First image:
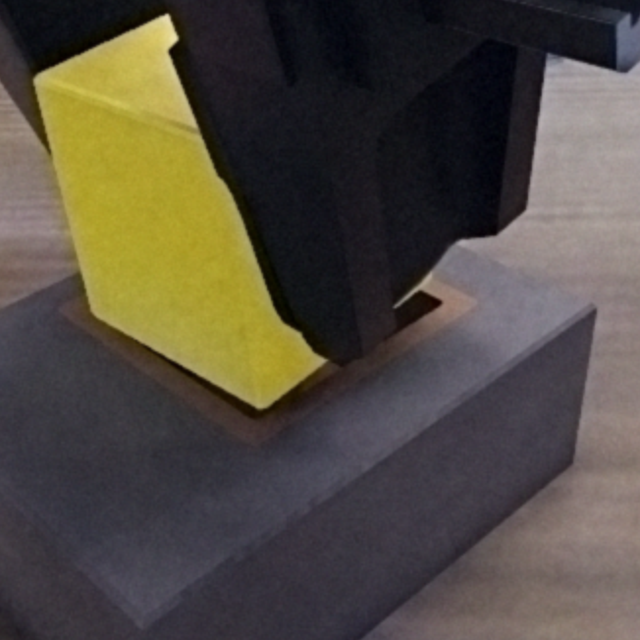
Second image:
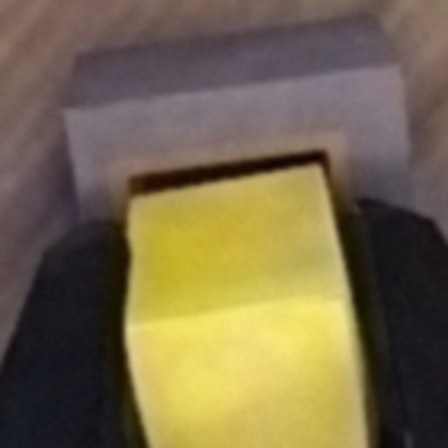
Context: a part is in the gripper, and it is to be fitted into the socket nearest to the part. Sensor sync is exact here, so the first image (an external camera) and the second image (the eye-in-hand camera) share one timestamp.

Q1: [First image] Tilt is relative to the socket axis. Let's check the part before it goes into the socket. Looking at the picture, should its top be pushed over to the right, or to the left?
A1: Right
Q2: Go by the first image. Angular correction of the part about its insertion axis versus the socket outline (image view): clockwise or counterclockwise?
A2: clockwise
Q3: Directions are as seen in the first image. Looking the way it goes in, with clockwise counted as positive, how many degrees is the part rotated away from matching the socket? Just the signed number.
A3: -3
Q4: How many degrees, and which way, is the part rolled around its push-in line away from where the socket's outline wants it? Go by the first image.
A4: 3° counterclockwise.
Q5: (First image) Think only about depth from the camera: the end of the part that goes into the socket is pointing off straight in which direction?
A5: Away from the camera
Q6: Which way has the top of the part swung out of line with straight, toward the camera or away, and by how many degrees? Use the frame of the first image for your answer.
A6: Toward the camera, 2°
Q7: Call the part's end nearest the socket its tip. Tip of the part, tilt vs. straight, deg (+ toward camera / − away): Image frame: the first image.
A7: -2°
